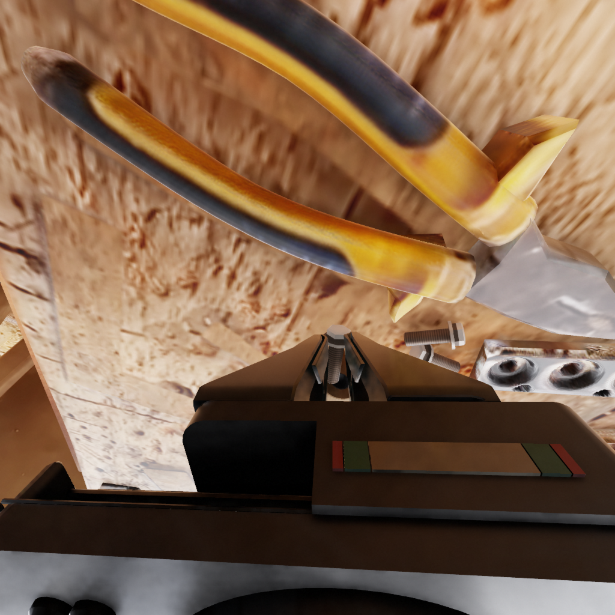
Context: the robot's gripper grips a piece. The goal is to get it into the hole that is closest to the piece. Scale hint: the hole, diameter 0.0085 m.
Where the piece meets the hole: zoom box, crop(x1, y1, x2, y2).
crop(270, 320, 370, 420)
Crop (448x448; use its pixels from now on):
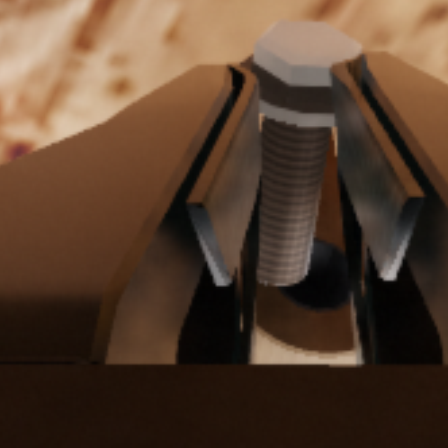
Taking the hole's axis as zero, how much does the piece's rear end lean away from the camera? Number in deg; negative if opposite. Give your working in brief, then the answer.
Leading end at (273, 269)
20 mm back along its center line: (300, 97)
If it were straight, that would be at (305, 140)
The difference has a component of 48.2 px away from the camera
At about 7.67 px/mm, that's 48.2 / 7.67 = 6.3 mm
Its rear end leans asin(6.3 / 20) = 18° that way, so its leading end points towards the camera
=> 18
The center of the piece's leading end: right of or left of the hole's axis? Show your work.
Leading end at (273, 269), hole at (316, 274)
Gap along the axis ≈ 2.9 mm
Pushed straight in, it lands at (269, 286)
Its miss has a component of 42.3 px left
Scale that way ≈ 9.68 px/mm
Offset = 42.3 / 9.68 = 4.4 mm
=> Left
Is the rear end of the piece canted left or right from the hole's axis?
Left
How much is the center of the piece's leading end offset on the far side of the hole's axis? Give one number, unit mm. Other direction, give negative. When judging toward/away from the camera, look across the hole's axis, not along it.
-3.2
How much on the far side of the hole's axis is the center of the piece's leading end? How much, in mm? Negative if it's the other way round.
-3.2
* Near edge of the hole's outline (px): (308, 306)
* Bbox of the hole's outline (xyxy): [277, 241, 355, 308]
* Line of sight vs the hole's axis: 38°
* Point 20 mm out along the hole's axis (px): (352, 149)
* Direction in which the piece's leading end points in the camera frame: [-0.10, 0.92, 0.37]
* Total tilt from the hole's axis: 19°
